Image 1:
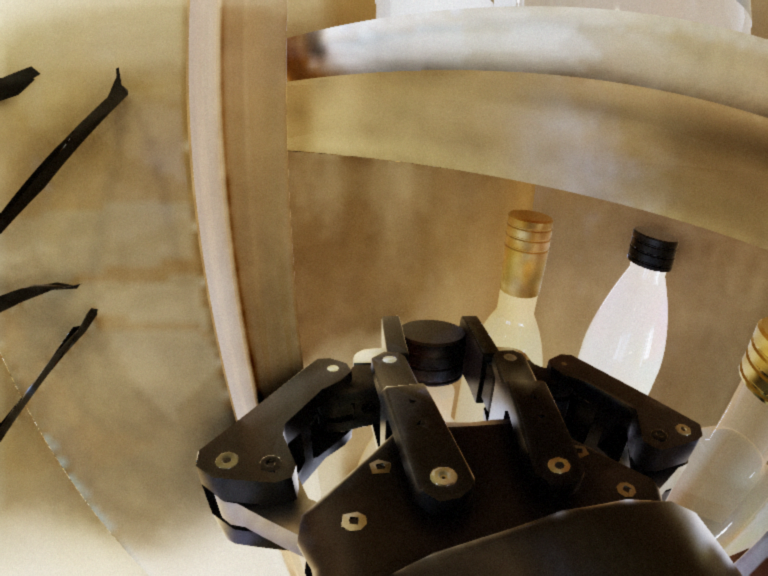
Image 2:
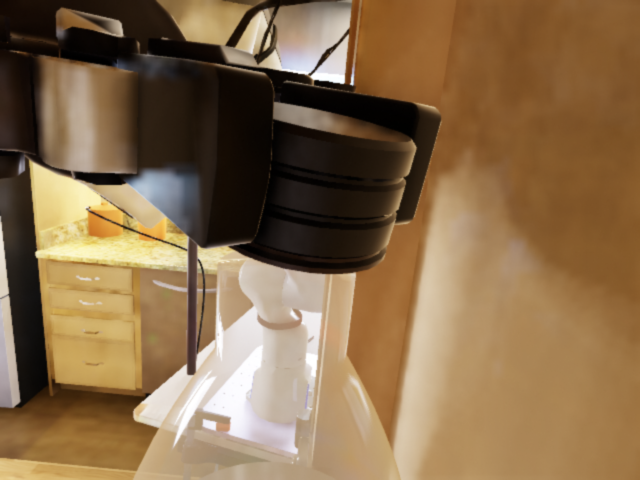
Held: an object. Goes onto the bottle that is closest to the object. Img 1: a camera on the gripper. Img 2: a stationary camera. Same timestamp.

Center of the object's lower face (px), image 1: (429,370)
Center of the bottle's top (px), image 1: (426,389)
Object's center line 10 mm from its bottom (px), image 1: (430,350)
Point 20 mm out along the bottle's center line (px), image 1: (430,352)
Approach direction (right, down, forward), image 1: [-0.02, 0.90, 0.43]
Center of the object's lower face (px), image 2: (299,231)
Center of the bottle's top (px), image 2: (287,265)
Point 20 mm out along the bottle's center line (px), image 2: (296,154)
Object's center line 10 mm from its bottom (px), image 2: (310,174)
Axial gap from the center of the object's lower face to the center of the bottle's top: 7 mm
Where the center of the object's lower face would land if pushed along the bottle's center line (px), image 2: (296,273)
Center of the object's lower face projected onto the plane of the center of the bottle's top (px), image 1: (427,383)
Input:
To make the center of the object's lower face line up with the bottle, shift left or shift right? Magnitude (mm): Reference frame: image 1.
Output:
0 mm
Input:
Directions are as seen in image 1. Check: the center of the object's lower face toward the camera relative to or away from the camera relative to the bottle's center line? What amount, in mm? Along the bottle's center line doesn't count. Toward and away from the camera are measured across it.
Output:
4 mm away
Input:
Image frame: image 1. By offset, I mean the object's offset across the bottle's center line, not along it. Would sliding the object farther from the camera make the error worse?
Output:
Yes
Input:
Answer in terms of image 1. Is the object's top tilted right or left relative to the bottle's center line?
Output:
Left
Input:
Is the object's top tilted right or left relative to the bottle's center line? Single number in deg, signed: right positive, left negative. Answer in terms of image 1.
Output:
-2
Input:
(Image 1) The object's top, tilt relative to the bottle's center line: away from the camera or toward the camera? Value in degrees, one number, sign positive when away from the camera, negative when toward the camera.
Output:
10
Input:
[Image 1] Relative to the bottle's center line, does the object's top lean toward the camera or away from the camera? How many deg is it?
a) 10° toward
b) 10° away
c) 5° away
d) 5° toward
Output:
b
